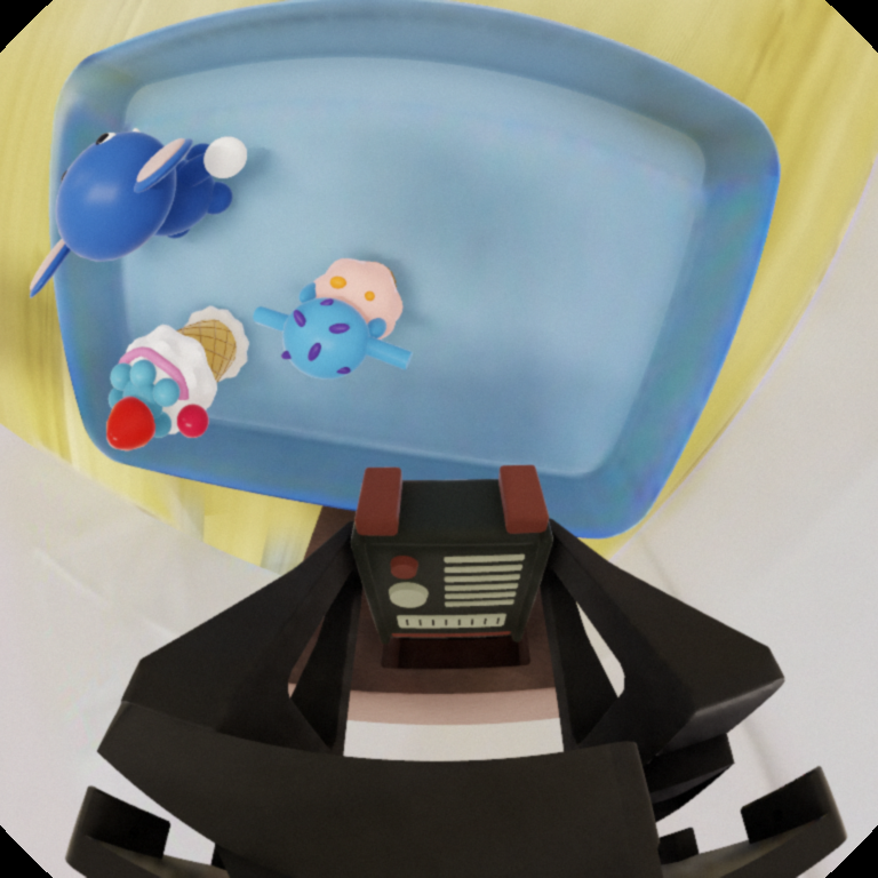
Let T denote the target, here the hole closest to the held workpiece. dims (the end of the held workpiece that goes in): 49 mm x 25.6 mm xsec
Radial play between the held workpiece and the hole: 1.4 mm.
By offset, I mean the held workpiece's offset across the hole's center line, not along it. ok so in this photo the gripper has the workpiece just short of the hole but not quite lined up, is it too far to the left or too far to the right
too far to the left

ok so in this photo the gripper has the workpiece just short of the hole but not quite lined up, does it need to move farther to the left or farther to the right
farther to the right

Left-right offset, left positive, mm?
1 mm

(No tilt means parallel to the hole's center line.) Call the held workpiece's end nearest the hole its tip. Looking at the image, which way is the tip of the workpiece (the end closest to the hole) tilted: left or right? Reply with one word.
left

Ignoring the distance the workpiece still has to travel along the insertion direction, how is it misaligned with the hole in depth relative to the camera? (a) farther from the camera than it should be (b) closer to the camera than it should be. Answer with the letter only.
a

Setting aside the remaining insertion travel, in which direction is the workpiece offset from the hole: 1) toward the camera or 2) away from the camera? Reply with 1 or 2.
2

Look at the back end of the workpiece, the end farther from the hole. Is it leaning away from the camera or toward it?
Toward it

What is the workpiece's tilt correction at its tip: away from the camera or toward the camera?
The tip needs 4° toward the camera.
